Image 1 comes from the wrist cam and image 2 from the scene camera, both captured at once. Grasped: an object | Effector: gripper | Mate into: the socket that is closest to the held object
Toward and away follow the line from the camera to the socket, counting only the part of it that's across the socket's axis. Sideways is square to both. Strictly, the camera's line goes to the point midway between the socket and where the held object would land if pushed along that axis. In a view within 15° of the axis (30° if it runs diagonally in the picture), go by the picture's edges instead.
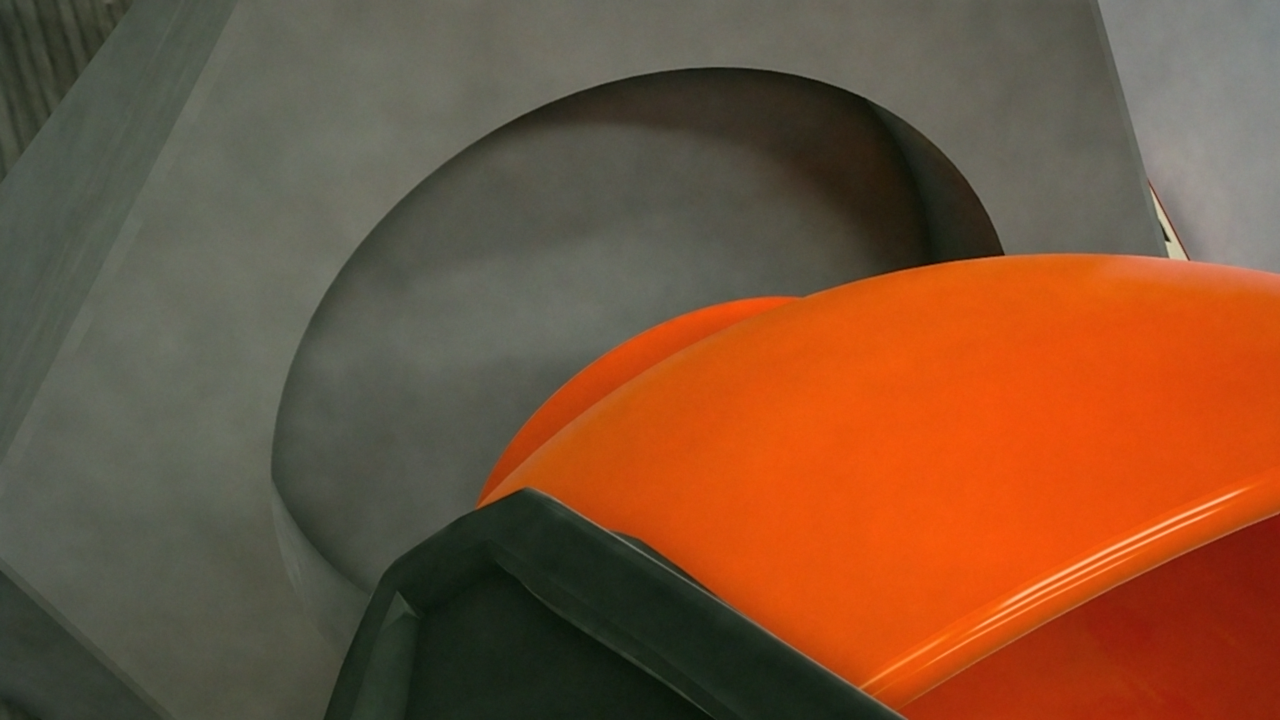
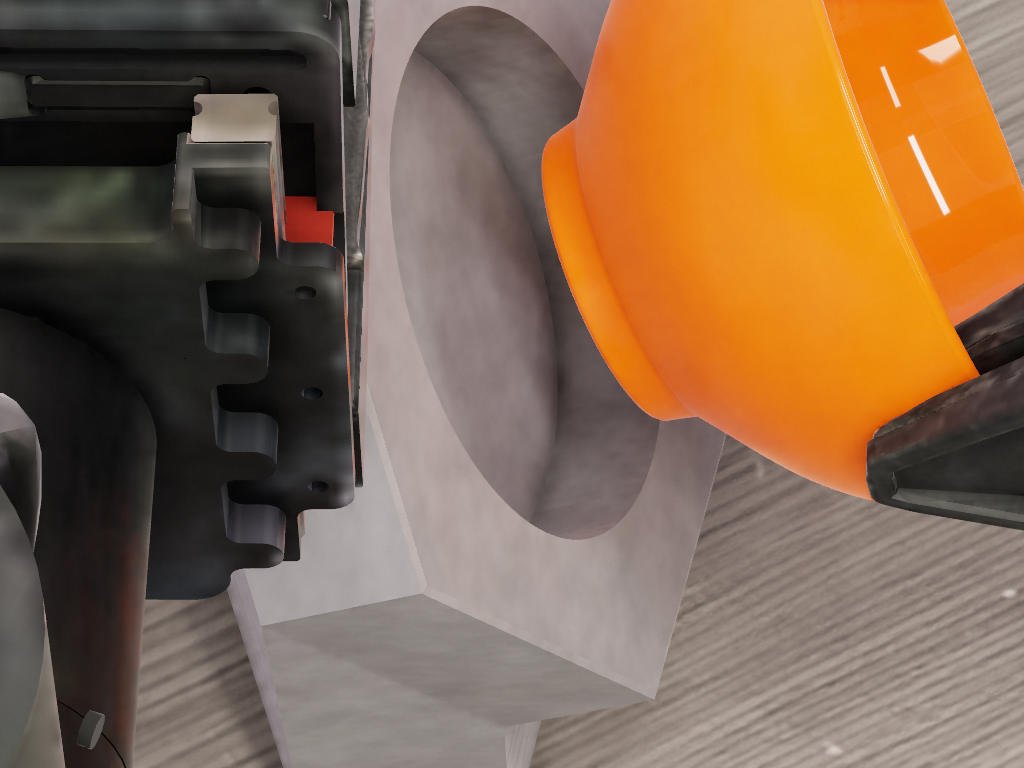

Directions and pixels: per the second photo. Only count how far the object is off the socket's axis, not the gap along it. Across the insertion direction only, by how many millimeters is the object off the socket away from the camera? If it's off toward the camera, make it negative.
-4.6 mm

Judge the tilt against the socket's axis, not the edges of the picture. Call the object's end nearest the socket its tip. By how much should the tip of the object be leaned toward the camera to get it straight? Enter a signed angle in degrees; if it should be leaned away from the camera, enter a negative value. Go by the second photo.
-11°

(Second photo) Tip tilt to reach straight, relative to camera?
11° away from the camera.

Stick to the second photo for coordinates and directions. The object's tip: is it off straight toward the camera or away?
Toward, by 11°.

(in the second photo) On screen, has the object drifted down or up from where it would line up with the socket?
Down

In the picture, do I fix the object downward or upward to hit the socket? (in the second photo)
Fix it upward in the picture.

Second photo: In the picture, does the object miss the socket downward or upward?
It misses downward in the picture.

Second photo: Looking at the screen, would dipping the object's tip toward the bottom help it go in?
No
